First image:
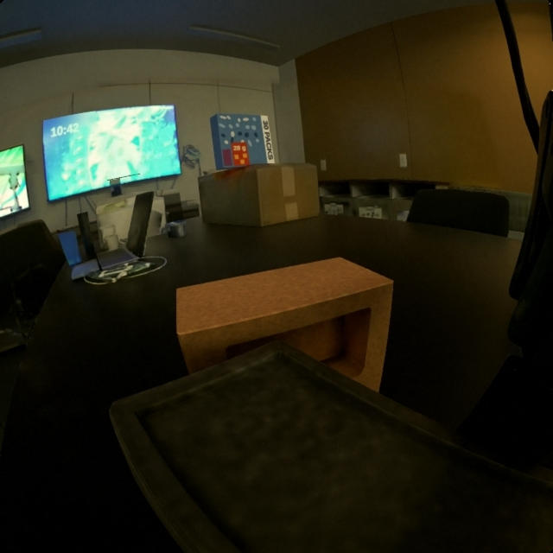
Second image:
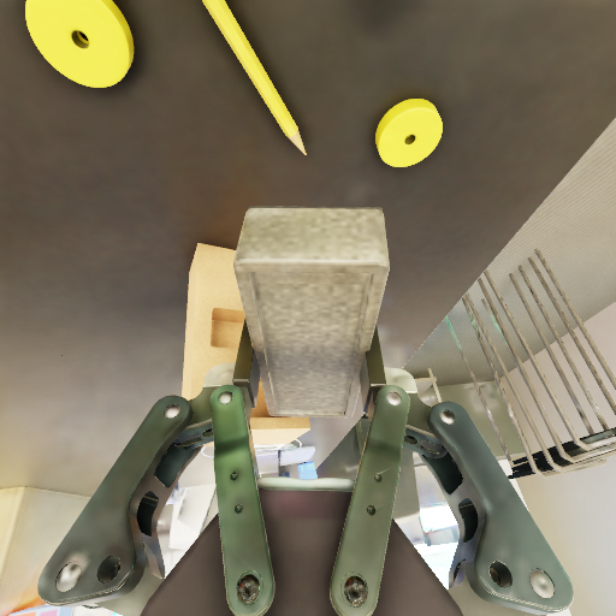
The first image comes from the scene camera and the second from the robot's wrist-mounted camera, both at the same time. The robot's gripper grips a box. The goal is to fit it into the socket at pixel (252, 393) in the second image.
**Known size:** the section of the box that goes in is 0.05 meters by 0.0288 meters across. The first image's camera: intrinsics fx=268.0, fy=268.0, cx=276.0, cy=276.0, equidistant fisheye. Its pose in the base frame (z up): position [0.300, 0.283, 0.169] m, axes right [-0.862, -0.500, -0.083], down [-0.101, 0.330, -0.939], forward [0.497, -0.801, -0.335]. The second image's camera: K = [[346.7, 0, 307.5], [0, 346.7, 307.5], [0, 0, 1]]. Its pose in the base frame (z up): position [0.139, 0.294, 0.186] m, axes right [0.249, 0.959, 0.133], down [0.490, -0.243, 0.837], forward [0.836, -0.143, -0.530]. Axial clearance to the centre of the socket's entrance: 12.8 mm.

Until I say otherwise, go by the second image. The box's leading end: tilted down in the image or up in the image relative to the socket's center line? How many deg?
Down, 0.8 deg
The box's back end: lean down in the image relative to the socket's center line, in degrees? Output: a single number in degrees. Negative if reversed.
-0.8
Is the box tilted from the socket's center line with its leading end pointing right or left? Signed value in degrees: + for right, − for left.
+25.6
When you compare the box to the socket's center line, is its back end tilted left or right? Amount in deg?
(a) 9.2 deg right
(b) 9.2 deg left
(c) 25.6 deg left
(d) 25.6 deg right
c
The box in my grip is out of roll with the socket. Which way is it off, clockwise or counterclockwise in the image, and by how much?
Clockwise, by 10.2°.
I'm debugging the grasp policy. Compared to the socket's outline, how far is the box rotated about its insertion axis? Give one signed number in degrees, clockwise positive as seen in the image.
10.2°
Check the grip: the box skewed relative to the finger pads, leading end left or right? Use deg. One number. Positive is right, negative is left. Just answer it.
+0.3
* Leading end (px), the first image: [207, 409]
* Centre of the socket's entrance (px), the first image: [306, 364]
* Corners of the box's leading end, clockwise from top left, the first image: [102, 401], [278, 337], [271, 408], [135, 477]
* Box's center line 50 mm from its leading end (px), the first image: [377, 540]
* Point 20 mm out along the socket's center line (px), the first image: [337, 402]
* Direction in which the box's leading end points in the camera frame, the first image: [-0.71, -0.25, 0.66]
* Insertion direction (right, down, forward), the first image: [-0.34, -0.29, 0.89]
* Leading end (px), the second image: [311, 395]
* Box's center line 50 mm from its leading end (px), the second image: [312, 354]
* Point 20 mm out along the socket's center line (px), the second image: [263, 380]
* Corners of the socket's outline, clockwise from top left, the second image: [210, 368], [288, 372], [293, 417], [209, 418]
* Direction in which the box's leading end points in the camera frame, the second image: [0.01, 0.60, 0.80]
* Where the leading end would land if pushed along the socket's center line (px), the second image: [303, 402]
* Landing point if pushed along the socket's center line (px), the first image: [201, 379]
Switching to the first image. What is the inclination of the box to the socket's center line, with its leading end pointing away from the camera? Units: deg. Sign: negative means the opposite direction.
-10.5
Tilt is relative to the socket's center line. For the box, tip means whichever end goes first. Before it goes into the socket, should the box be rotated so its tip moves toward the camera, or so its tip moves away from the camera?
It should be rotated so its tip moves away from the camera.
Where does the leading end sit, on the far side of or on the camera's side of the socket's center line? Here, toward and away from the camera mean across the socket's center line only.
Camera's side
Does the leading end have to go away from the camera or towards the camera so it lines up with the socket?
Away
